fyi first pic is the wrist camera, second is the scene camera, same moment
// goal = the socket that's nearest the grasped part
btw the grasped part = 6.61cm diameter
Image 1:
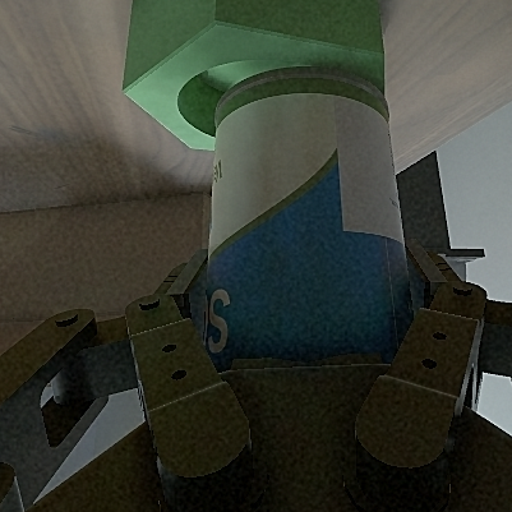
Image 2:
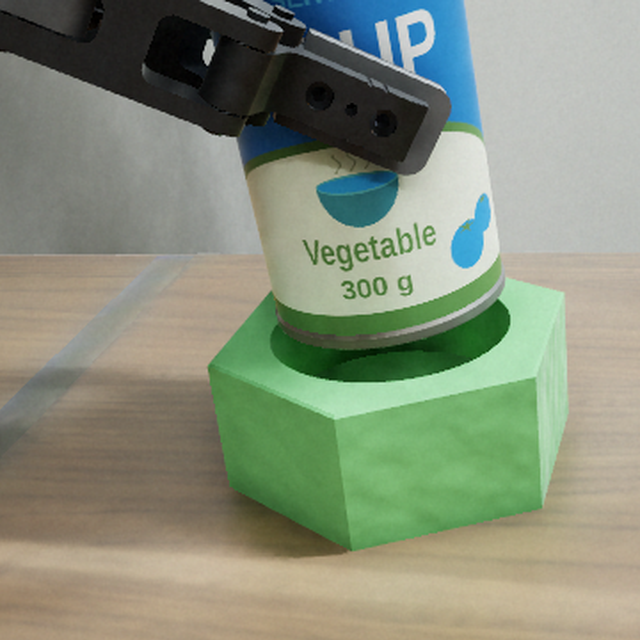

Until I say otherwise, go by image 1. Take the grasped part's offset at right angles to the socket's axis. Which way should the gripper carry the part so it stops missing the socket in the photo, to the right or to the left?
It should carry it to the left.

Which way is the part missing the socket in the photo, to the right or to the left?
It's missing it to the right.

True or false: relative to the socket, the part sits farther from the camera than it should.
True

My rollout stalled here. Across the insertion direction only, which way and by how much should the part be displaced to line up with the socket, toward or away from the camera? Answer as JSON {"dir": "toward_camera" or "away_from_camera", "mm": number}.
{"dir": "toward_camera", "mm": 1.2}

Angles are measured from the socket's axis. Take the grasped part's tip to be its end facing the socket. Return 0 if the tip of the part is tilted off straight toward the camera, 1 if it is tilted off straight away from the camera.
1
